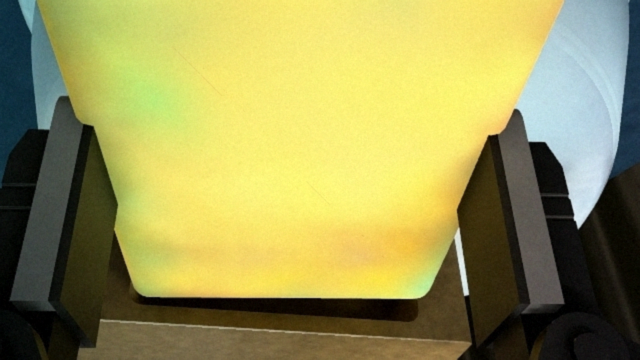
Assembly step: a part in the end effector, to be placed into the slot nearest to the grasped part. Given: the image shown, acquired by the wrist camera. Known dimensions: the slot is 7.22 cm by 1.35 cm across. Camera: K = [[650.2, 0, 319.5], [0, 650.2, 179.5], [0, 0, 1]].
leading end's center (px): [283, 280]
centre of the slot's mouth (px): [279, 288]
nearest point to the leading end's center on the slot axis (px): [282, 279]
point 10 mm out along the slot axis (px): [285, 269]
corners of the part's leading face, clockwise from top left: [144, 258], [417, 262], [422, 302], [138, 299]

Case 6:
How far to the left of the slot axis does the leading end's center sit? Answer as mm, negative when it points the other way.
-0.3
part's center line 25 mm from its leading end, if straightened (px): [300, 225]
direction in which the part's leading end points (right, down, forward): [-0.08, 0.60, 0.80]
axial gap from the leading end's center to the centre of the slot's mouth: 4.8 mm

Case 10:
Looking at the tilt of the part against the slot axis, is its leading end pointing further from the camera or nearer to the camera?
further

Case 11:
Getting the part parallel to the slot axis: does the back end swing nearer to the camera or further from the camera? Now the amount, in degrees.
2° further
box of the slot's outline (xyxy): [126, 253, 420, 322]

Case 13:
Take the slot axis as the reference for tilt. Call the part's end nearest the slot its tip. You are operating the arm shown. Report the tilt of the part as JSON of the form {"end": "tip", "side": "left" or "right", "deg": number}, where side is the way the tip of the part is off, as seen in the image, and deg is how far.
{"end": "tip", "side": "right", "deg": 6}
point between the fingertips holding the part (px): [293, 134]

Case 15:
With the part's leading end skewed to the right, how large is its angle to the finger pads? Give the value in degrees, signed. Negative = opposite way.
-1

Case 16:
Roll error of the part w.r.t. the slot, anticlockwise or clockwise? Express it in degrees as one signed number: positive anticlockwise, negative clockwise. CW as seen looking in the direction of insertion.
+1
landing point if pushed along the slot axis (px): [280, 289]
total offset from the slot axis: 0.3 mm
